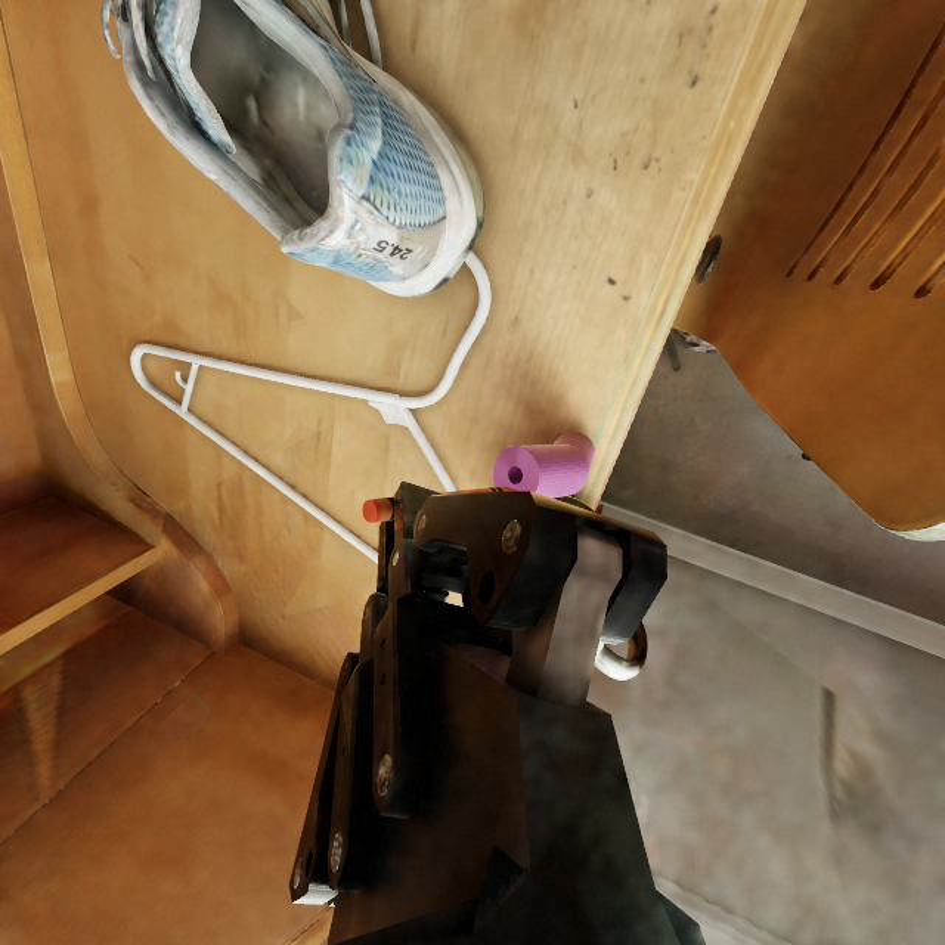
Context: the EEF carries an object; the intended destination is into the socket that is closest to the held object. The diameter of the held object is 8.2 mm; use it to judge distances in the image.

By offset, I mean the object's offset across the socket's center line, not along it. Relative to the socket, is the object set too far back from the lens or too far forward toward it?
Too far forward toward the lens, 2.6 mm.

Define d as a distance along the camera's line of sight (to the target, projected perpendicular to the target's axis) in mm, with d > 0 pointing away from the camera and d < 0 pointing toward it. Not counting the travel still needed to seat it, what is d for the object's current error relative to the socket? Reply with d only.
-2.6

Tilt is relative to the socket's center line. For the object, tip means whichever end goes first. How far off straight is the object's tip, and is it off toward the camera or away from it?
2°, away from the camera

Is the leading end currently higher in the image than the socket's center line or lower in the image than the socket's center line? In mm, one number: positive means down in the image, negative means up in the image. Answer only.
9.0
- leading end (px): (517, 493)
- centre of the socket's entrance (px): (515, 475)
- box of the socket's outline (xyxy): [508, 466, 522, 484]
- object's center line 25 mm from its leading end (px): (485, 497)
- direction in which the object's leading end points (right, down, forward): [0.64, -0.03, 0.77]
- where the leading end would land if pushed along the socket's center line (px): (521, 492)
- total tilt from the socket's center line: 3°
